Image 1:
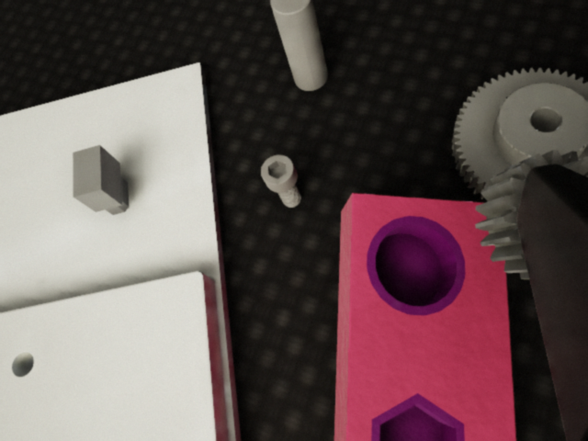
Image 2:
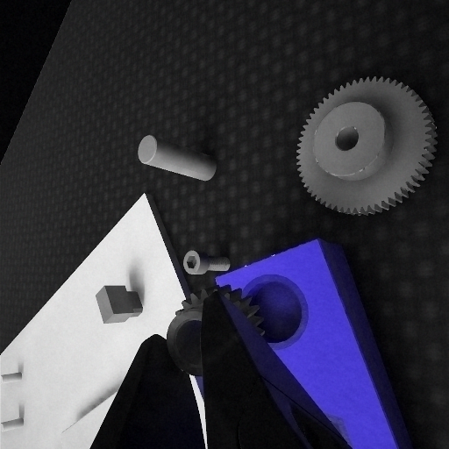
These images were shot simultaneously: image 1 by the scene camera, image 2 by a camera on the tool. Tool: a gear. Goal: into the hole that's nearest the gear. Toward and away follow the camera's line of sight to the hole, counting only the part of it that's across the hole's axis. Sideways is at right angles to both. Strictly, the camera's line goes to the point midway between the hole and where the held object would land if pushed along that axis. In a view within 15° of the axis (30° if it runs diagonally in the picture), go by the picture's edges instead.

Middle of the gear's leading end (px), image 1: (531, 221)
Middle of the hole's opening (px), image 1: (416, 264)
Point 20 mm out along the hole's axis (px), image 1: (440, 251)
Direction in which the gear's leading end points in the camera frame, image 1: [-0.09, 0.14, 0.99]
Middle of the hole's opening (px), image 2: (271, 311)
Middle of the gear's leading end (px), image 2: (225, 324)
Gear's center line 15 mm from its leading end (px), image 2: (204, 337)
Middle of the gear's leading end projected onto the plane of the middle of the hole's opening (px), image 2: (281, 311)
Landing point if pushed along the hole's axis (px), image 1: (429, 269)
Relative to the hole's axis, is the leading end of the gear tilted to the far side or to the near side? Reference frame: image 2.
Far side
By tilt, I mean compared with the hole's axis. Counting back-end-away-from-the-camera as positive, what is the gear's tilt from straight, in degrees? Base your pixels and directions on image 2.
-2 degrees
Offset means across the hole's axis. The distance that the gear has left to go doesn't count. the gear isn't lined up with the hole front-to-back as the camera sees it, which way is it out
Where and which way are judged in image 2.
forward, toward the camera
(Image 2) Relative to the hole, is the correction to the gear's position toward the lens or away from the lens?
Away from the lens
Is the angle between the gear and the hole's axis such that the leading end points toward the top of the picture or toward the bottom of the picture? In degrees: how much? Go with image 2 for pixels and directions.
7 degrees up
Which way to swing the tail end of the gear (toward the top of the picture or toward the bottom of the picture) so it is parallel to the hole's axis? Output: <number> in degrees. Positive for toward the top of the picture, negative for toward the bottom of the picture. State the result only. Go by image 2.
7
